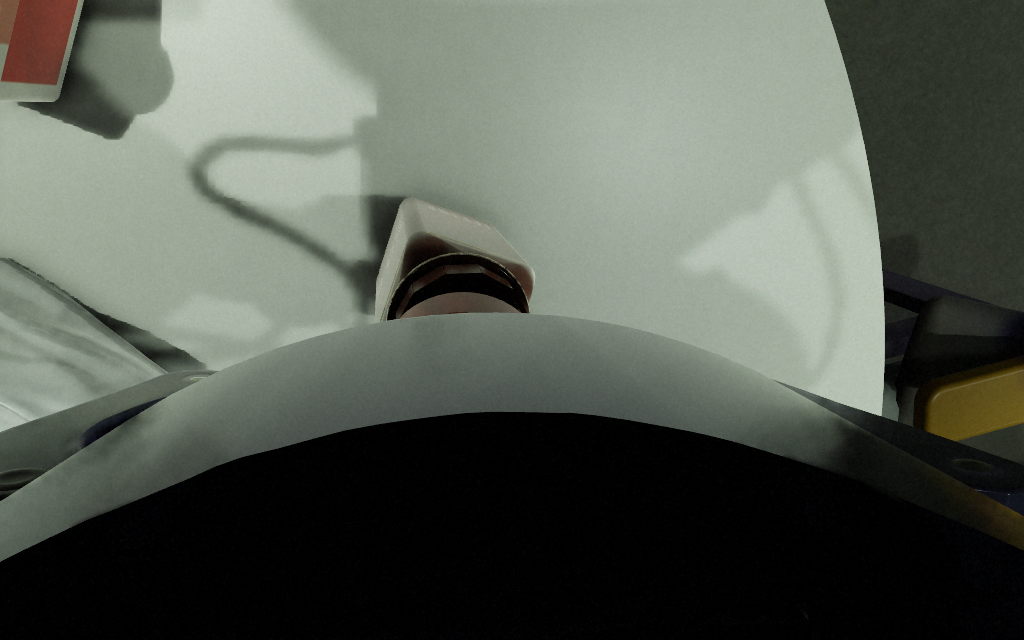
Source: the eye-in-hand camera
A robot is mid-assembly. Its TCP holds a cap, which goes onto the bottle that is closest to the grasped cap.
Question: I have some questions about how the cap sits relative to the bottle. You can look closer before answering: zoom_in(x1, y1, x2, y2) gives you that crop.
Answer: zoom_in(340, 200, 630, 490)
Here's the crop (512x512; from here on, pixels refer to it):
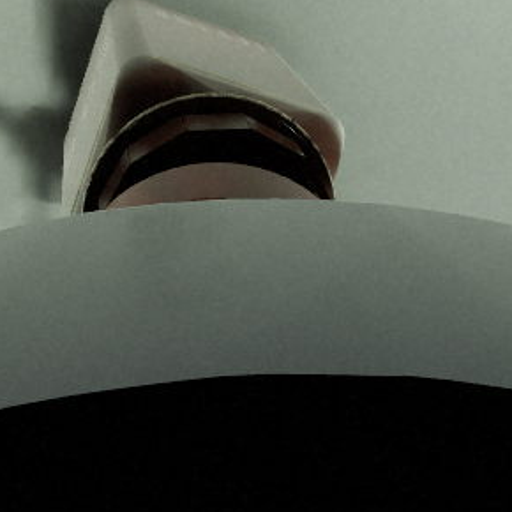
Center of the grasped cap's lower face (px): [217, 301]
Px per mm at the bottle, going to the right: 6.4
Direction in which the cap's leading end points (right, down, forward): [-0.07, -0.37, 0.93]
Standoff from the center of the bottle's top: 10.3 mm
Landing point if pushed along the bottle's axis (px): [209, 276]
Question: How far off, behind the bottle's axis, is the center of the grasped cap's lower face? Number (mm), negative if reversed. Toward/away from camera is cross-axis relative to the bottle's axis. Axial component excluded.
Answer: +4.4
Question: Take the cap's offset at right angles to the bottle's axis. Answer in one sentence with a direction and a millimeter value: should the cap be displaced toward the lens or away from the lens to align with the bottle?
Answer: It should be displaced 4.4 mm toward the lens.
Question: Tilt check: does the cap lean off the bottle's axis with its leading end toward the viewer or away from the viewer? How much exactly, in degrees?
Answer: Toward, 1.4 degrees
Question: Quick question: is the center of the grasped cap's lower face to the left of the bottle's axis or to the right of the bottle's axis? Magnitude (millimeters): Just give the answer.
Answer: Left, 3.0 mm
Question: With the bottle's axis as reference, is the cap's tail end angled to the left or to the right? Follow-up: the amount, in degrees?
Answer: Left, 7.1 degrees
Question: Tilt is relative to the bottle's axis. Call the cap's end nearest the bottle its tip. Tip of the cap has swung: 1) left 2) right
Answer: 2
